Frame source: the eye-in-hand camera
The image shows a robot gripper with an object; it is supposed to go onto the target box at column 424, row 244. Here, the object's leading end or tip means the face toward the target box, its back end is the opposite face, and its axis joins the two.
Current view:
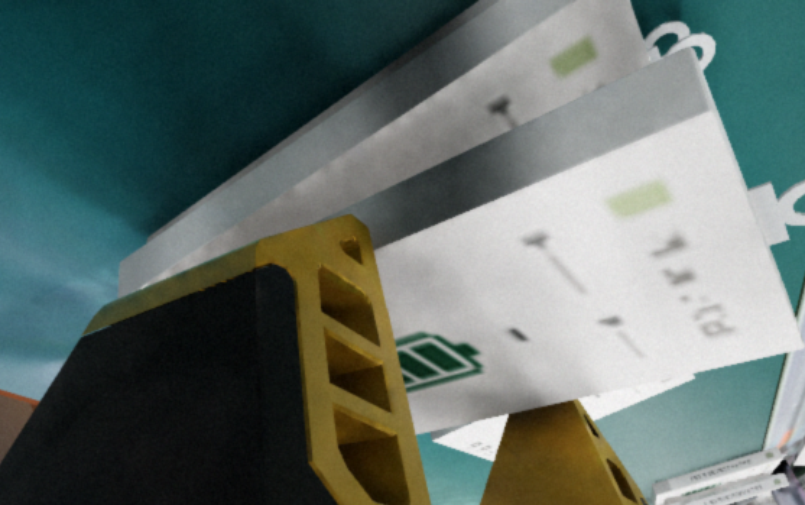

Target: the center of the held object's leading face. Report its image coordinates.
(445, 304)
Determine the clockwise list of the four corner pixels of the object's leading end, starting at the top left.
(120, 312), (691, 42), (788, 296), (344, 412)
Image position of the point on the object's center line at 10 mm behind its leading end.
(444, 344)
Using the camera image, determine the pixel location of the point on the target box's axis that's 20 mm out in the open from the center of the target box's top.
(442, 308)
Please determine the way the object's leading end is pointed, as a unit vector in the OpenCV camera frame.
[0.01, -0.85, 0.53]
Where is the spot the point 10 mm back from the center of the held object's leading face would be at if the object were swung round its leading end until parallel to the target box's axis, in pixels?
(456, 342)
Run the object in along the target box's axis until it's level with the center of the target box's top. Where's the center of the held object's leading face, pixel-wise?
(423, 227)
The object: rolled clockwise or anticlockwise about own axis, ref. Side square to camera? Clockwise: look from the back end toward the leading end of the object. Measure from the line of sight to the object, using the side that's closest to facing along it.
anticlockwise
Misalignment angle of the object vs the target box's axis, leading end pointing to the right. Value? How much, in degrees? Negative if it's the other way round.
+14
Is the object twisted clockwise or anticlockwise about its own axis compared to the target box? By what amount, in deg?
anticlockwise, 4°
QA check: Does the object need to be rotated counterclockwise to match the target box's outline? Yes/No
No
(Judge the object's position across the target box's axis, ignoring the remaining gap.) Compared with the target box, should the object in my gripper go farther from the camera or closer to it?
It should go farther from the camera.
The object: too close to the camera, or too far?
Too close
